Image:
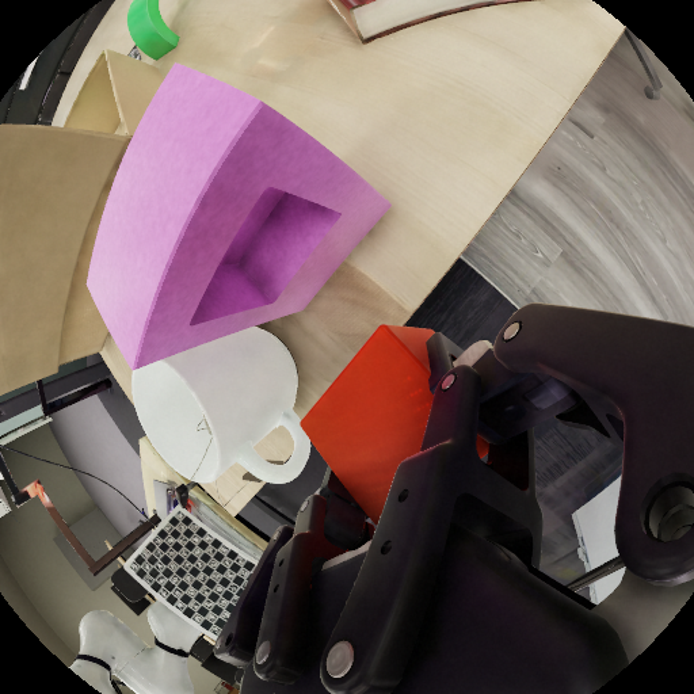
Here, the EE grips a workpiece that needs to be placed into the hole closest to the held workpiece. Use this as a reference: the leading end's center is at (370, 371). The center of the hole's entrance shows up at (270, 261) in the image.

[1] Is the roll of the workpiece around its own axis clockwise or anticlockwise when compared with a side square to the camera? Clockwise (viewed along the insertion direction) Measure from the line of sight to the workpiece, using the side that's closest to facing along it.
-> anticlockwise
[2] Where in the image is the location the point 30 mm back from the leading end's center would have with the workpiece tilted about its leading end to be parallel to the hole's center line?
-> (419, 421)
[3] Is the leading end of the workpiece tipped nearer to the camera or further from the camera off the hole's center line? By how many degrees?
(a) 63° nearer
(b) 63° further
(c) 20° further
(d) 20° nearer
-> c
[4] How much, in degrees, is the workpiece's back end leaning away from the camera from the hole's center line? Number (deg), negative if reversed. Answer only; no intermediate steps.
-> -20
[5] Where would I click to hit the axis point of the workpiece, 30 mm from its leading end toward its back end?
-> (417, 426)
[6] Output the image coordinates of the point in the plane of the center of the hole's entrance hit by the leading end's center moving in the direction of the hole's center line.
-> (281, 280)
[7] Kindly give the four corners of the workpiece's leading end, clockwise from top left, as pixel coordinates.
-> (379, 320), (430, 327), (364, 400), (295, 422)
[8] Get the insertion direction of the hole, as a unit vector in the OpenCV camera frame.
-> [-0.70, -0.71, 0.06]
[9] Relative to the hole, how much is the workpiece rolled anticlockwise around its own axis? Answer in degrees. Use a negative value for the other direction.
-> -1
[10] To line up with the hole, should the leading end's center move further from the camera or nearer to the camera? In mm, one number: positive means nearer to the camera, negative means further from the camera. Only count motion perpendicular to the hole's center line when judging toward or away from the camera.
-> 20.9
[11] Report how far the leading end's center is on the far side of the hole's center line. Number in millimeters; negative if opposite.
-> 20.9
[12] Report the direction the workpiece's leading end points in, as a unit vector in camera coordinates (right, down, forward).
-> [-0.60, -0.70, 0.39]
